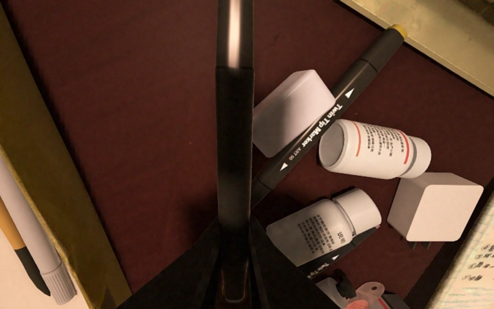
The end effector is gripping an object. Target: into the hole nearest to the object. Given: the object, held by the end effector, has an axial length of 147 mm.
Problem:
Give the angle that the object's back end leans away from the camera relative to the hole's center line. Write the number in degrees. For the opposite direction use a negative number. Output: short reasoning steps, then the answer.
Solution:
If it were straight, the object would be seen about 37° from end-on
It's seen about 35° from end-on
Its back end leans 37 - 35 = 2° nearer to the camera, so its leading end points further from the camera
Answer: -2
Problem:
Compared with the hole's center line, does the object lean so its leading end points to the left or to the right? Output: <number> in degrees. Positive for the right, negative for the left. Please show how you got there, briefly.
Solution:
Leading end at (234, 293)
50 mm back along its center line: (234, 224)
If it were straight, that would be at (244, 223)
The difference has a component of 9.4 px to the left
At about 2.0 px/mm, that's 9.4 / 2.0 = 4.7 mm
Its back end leans asin(4.7 / 50) = 5° that way, so its leading end points to the right
Answer: +5
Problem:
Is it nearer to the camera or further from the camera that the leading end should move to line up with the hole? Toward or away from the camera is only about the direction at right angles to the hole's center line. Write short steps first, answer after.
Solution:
Leading end at (234, 293), hole at (233, 289)
Gap along the axis ≈ 3.0 mm
Pushed straight in, it lands at (233, 297)
Its miss has a component of 7.3 px nearer to the camera
Scale that way ≈ 1.62 px/mm
Offset = 7.3 / 1.62 = 4.5 mm
Answer: further
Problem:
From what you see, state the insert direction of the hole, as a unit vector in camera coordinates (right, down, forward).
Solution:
[-0.12, 0.94, 0.33]
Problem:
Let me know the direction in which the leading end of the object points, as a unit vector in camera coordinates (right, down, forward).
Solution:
[-0.03, 0.93, 0.36]
